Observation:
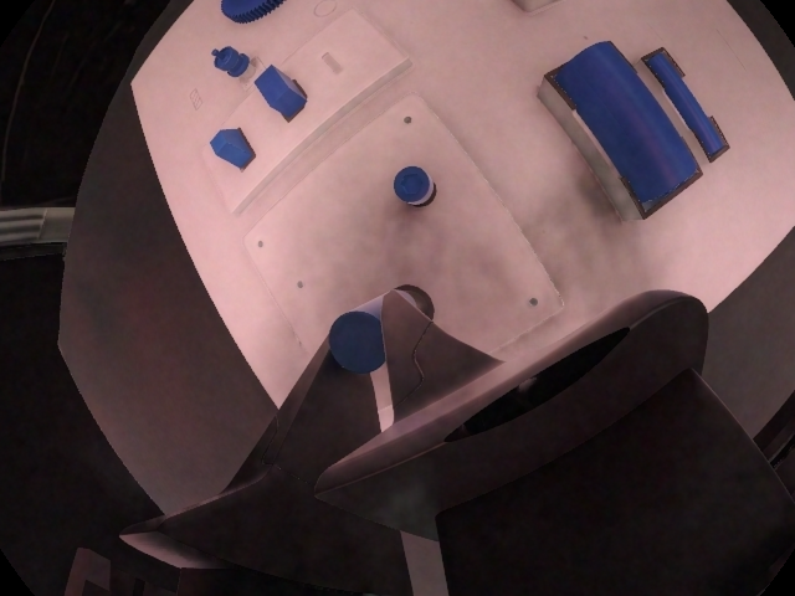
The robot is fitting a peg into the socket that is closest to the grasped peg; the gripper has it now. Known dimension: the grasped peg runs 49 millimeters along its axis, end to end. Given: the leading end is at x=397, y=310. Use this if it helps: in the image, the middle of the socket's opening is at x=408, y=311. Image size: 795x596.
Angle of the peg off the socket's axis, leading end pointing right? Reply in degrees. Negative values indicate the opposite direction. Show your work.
Leading end at x=397, y=310
30 mm back along its center line: x=377, y=326
If it were straight, that would be at x=371, y=330
The difference has a component of 5.9 px right
At about 3.15 px/mm, that's 5.9 / 3.15 = 1.9 mm
Its rear end leans asin(1.9 / 30) = 4° that way, so its leading end points left
Final answer: -4
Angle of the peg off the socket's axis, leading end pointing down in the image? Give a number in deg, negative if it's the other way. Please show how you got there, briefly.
Leading end at x=397, y=310
30 mm back along its center line: x=377, y=326
If it were straight, that would be at x=371, y=330
The difference has a component of 4.6 px up in the image
At about 3.19 px/mm, that's 4.6 / 3.19 = 1.4 mm
Its rear end leans asin(1.4 / 30) = 3° that way, so its leading end points down in the image
Final answer: 3
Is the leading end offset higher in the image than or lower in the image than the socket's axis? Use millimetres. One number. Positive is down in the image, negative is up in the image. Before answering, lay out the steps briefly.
Leading end at x=397, y=310, socket at x=408, y=311
Gap along the axis ≈ 9.0 mm
Pushed straight in, it lands at x=403, y=305
Its miss has a component of 5.0 px up in the image
Scale that way ≈ 2.35 px/mm
Offset = 5.0 / 2.35 = 2.1 mm
Final answer: -2.1
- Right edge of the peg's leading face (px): x=417, y=311
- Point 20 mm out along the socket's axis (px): x=395, y=322
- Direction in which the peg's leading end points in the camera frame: [0.20, -0.13, 0.97]
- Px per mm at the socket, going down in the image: 2.4
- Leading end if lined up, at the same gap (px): x=403, y=315
